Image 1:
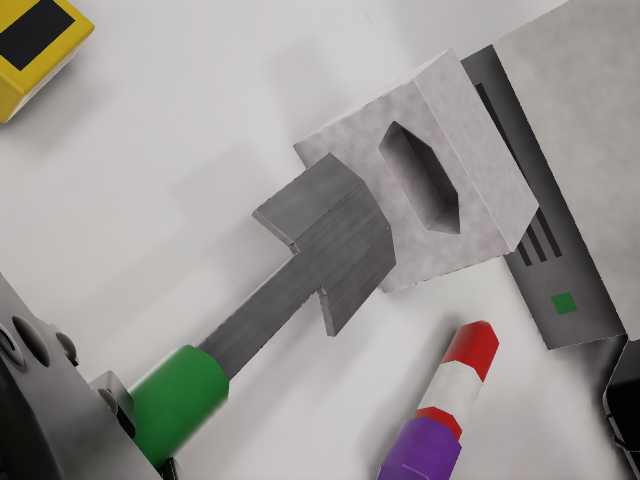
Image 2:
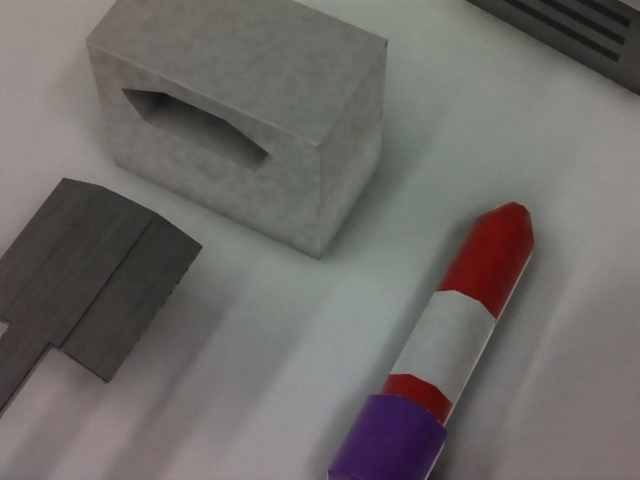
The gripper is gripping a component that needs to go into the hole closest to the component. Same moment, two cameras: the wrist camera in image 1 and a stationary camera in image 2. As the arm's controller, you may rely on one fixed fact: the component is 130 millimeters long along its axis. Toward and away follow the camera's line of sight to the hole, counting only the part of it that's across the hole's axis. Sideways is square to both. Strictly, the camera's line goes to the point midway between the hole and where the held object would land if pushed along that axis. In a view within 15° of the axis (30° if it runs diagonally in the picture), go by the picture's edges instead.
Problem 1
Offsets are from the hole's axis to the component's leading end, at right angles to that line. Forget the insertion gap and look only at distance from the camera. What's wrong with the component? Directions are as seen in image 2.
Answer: Too far from the camera.

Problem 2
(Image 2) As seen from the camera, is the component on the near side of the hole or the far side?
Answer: far

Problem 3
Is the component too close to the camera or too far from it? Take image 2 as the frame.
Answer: Too far
